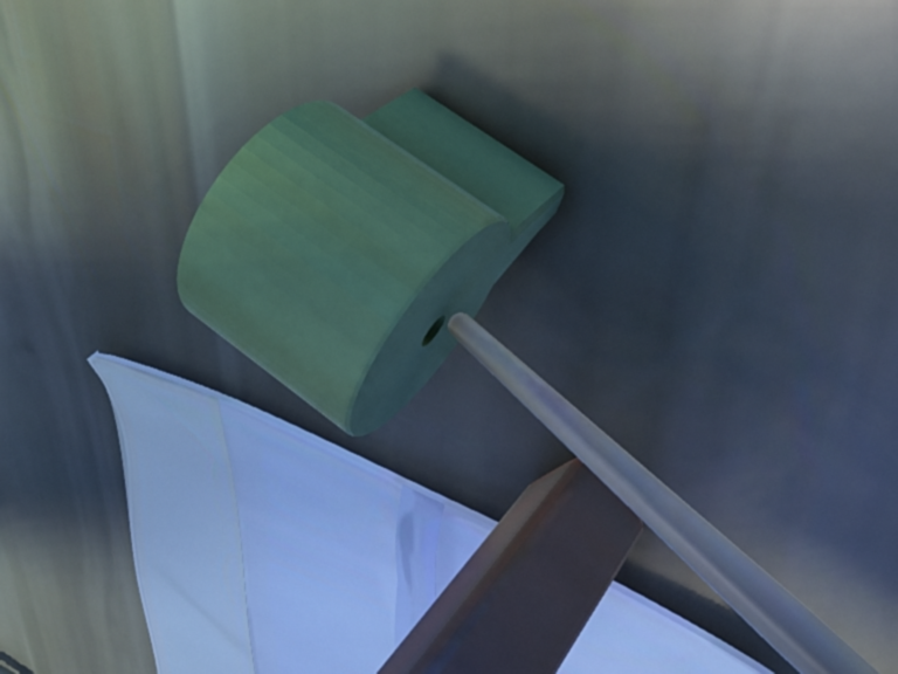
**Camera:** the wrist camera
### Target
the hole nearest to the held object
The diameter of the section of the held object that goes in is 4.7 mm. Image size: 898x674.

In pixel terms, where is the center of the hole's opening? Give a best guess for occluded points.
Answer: [433, 331]
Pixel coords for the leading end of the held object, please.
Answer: [452, 317]
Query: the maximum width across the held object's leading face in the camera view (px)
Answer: 25 px
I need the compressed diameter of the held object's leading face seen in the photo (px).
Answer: 9 px
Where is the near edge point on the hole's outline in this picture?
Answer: [429, 328]
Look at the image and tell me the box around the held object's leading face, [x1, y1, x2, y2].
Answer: [443, 308, 461, 327]
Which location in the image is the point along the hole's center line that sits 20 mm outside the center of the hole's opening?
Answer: [533, 403]
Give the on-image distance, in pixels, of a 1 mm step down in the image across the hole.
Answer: 6.2
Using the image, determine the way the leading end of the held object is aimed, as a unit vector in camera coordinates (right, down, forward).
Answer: [-0.69, -0.64, 0.35]
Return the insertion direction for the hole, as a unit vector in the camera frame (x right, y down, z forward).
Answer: [-0.79, -0.57, 0.21]
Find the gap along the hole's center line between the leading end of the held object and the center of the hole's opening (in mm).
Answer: 1.7 mm
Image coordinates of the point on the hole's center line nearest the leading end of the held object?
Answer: [442, 337]
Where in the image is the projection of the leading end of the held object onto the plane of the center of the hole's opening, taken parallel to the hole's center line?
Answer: [443, 311]
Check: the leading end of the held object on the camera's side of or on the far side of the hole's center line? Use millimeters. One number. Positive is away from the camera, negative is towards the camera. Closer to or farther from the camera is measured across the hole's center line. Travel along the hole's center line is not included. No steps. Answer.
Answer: -2.0
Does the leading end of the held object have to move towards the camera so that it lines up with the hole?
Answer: No
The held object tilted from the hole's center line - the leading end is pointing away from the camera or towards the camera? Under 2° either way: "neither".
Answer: Away
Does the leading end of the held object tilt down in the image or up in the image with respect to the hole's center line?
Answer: Up
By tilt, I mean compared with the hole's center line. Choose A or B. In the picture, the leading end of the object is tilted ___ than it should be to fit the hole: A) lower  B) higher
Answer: B
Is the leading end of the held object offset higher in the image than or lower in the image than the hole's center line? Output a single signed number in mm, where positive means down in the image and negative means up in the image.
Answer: -3.5
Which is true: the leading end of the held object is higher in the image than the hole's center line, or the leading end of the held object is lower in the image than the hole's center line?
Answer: Higher
